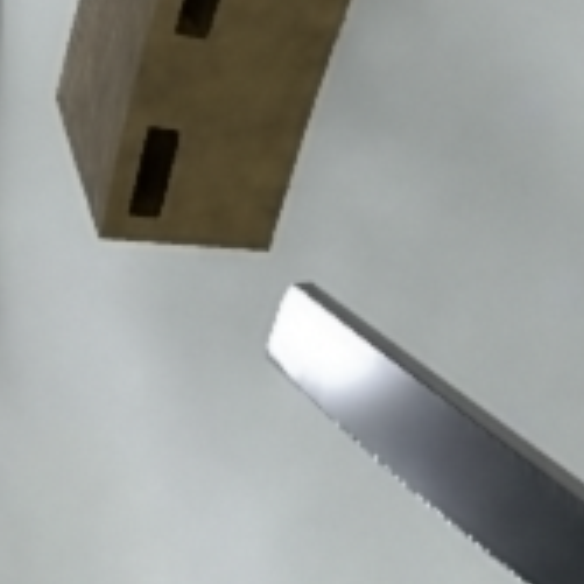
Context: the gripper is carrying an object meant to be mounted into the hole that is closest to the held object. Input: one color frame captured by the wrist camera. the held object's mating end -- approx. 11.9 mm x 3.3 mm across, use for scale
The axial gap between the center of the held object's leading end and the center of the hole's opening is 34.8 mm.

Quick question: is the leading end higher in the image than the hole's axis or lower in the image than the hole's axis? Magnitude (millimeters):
4.9 mm lower
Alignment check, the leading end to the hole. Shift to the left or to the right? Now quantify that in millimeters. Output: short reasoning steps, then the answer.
Leading end at [286, 317], hole at [154, 173]
Gap along the axis ≈ 34.8 mm
Pushed straight in, it lands at [205, 184]
Its miss has a component of 45.4 px to the right
Scale that way ≈ 6.91 px/mm
Offset = 45.4 / 6.91 = 6.6 mm
Final answer: 6.6 mm left
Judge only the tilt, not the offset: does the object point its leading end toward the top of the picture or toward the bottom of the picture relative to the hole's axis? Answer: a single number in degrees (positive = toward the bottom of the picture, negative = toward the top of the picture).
-11
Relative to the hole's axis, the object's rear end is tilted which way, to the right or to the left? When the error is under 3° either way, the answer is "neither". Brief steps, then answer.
Leading end at [286, 317]
30 mm back along its center line: [480, 475]
If it were straight, that would be at [404, 492]
The difference has a component of 86.3 px to the right
At about 10.04 px/mm, that's 86.3 / 10.04 = 8.6 mm
Its rear end leans asin(8.6 / 30) = 17° that way, so its leading end points to the left
Final answer: right
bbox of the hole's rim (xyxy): [127, 126, 181, 218]
